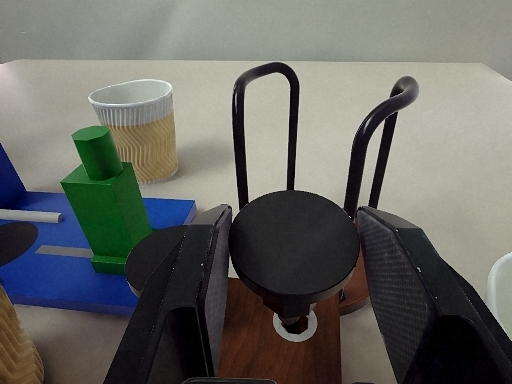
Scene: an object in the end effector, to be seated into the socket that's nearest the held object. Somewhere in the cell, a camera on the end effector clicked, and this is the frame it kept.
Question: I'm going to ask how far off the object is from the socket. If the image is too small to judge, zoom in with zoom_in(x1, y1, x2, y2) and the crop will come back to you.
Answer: zoom_in(210, 234, 360, 384)
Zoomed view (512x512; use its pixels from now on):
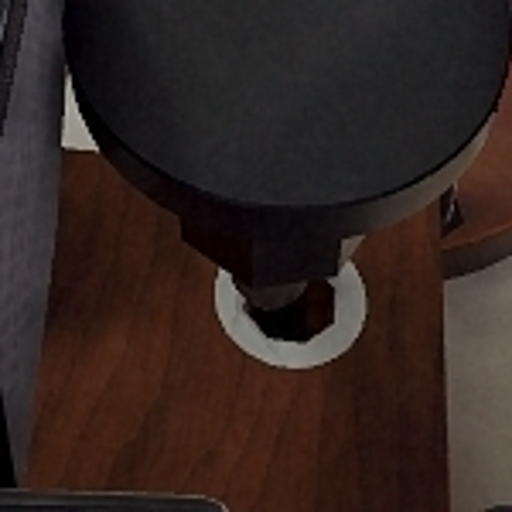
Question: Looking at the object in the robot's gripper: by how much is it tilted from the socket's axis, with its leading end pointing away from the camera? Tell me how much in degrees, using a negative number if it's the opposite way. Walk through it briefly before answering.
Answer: If it were straight, the object would be seen about 34° from end-on
It's seen about 24° from end-on
Its top leans 34 - 24 = 10° nearer to the camera, so its leading end points further from the camera
Answer: 10
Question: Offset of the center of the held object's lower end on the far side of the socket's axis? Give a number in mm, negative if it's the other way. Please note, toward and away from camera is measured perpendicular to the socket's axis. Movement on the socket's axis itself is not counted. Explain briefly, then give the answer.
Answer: Leading end at (268, 281), socket at (290, 295)
Gap along the axis ≈ 6.9 mm
Pushed straight in, it lands at (267, 312)
Its miss has a component of 19.3 px nearer to the camera
Scale that way ≈ 6.86 px/mm
Offset = 19.3 / 6.86 = 2.8 mm
Answer: -2.8
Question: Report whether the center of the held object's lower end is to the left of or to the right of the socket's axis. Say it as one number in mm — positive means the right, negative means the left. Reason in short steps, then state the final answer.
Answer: Leading end at (268, 281), socket at (290, 295)
Gap along the axis ≈ 6.9 mm
Pushed straight in, it lands at (267, 312)
Its miss has a component of 22.1 px to the left
Scale that way ≈ 7.63 px/mm
Offset = 22.1 / 7.63 = 2.9 mm
Answer: -2.9
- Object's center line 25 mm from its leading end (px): (273, 184)
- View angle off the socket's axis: 33°
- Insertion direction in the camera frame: [0.04, 0.82, 0.57]
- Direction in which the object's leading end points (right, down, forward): [0.05, 0.71, 0.70]
